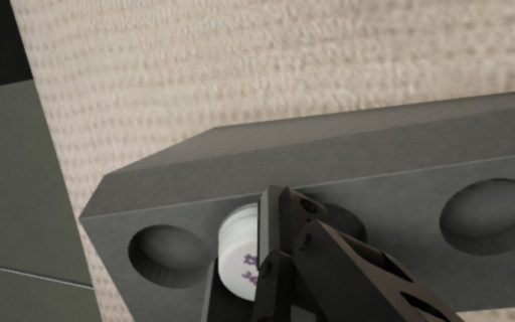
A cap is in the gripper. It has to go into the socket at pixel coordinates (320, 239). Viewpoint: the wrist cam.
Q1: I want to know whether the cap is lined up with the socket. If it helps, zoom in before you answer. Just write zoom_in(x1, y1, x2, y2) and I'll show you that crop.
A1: zoom_in(130, 22, 430, 322)
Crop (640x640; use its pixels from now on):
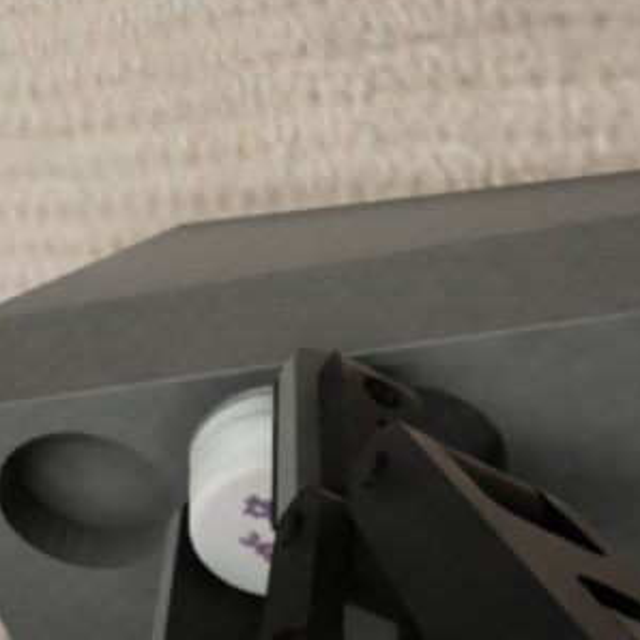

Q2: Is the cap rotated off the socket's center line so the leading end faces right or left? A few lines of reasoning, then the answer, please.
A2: Leading end at [280, 456]
10 mm back along its center line: [280, 497]
If it were straight, that would be at [275, 497]
The difference has a component of 5.6 px right
At about 6.09 px/mm, that's 5.6 / 6.09 = 0.9 mm
Its back end leans asin(0.9 / 10) = 5° that way, so its leading end points left
Answer: left

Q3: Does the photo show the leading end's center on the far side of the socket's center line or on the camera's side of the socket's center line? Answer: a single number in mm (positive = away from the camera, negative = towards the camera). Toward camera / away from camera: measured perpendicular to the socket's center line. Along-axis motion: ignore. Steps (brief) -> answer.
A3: Leading end at [280, 456], socket at [406, 464]
Gap along the axis ≈ 3.9 mm
Pushed straight in, it lands at [282, 441]
Its miss has a component of 13.1 px towards the camera
Scale that way ≈ 4.34 px/mm
Offset = 13.1 / 4.34 = 3.0 mm
Answer: -3.0

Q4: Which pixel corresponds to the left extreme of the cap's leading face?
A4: [189, 455]

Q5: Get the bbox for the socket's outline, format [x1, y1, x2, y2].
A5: [307, 386, 507, 535]

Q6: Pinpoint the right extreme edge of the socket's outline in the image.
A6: [506, 472]

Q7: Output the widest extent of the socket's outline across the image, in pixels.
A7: 200

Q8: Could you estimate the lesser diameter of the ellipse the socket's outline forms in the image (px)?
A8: 149

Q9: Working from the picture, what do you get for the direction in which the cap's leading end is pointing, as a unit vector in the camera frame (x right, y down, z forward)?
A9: [0.01, -0.55, 0.84]
